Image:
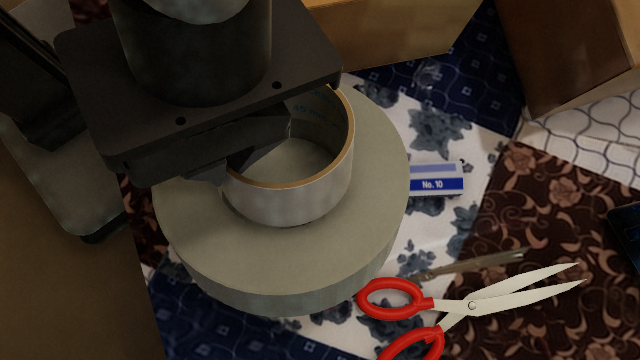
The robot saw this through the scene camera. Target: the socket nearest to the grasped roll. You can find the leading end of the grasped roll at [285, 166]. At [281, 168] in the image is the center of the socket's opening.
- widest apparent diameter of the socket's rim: 132 px
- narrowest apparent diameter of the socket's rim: 113 px
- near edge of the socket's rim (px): [287, 228]
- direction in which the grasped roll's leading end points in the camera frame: [0.01, 0.50, 0.86]
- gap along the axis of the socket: 0.0076 m
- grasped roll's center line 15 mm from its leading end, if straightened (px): [284, 154]
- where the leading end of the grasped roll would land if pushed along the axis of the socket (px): [286, 172]

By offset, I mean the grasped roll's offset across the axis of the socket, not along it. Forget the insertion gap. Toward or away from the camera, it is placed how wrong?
Too much toward the camera

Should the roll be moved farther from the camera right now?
Yes
